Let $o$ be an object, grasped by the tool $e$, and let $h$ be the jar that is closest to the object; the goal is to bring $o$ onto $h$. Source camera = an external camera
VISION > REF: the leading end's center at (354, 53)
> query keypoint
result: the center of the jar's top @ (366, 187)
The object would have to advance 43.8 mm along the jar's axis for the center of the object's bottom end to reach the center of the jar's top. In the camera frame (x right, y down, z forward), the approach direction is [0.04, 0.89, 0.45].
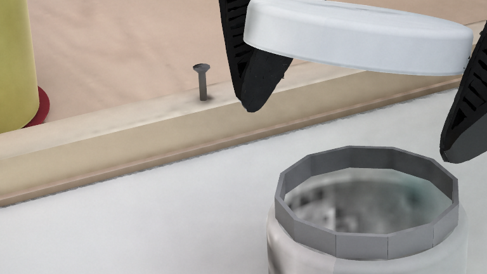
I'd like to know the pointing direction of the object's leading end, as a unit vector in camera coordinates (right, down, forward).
[-0.12, 0.97, 0.21]
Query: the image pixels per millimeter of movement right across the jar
3.5
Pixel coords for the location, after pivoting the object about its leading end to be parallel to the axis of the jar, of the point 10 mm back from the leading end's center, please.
(355, 18)
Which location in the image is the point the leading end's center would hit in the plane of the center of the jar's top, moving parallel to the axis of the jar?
(354, 197)
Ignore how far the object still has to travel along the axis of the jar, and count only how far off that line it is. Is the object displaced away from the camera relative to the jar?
No
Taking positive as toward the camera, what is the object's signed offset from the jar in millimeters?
+5 mm
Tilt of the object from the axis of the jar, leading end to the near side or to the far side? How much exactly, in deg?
Near side, 16°
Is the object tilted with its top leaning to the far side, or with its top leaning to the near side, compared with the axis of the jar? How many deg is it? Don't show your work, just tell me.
Far side, 16°
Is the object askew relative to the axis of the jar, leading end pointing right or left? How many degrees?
Left, 8°
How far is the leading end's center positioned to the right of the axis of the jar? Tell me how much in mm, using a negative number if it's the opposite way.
-4
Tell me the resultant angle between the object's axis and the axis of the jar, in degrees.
18°
